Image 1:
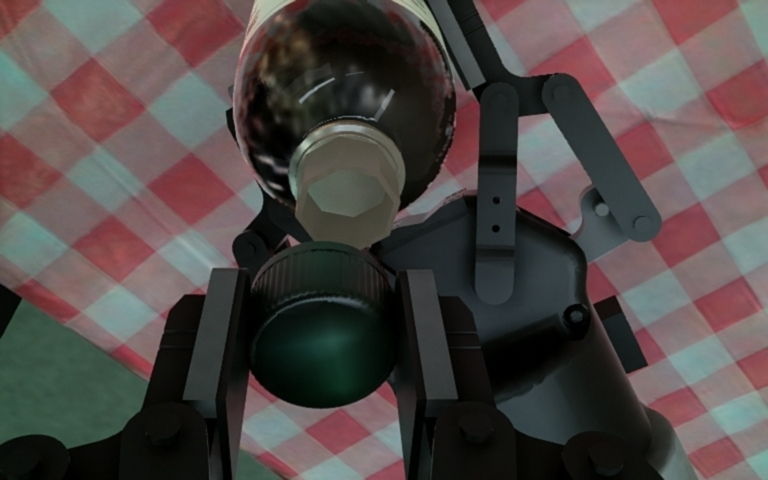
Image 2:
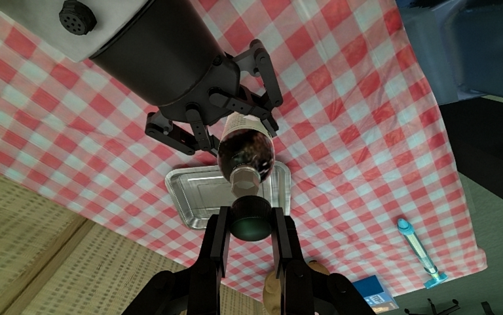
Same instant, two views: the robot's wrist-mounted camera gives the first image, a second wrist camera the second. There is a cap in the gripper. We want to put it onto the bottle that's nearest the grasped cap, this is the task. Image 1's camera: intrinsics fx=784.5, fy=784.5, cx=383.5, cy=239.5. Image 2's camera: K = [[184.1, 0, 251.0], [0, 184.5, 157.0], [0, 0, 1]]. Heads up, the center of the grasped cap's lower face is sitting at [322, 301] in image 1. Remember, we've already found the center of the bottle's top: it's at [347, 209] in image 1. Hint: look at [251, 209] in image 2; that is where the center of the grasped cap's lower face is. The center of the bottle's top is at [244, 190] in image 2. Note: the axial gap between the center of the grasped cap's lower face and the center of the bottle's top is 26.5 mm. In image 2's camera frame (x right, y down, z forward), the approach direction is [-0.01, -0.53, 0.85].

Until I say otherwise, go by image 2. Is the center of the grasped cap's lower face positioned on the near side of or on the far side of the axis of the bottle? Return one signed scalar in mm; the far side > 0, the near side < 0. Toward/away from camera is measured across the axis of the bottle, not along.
-6
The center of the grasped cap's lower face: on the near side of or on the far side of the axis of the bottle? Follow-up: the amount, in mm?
near side, 6 mm
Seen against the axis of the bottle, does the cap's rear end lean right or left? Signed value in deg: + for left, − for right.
1
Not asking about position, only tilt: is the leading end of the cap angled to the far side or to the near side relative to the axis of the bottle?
near side
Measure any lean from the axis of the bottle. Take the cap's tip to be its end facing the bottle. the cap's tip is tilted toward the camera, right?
yes
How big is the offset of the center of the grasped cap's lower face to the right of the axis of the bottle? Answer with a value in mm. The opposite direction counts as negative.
5
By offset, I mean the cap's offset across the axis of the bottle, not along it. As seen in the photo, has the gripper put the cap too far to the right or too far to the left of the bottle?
It has put it too far to the right.
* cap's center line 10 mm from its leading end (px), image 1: [322, 330]
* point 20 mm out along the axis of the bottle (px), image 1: [348, 259]
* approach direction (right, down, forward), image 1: [-0.05, -0.56, 0.82]
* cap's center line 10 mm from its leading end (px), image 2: [251, 220]
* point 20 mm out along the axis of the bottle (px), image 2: [244, 207]
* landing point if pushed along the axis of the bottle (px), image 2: [251, 185]
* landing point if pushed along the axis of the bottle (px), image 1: [324, 230]
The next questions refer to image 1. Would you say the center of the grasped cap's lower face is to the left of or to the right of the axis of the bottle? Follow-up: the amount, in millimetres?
left, 5 mm
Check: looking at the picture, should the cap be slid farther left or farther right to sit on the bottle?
Farther right
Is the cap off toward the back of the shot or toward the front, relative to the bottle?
Toward the back
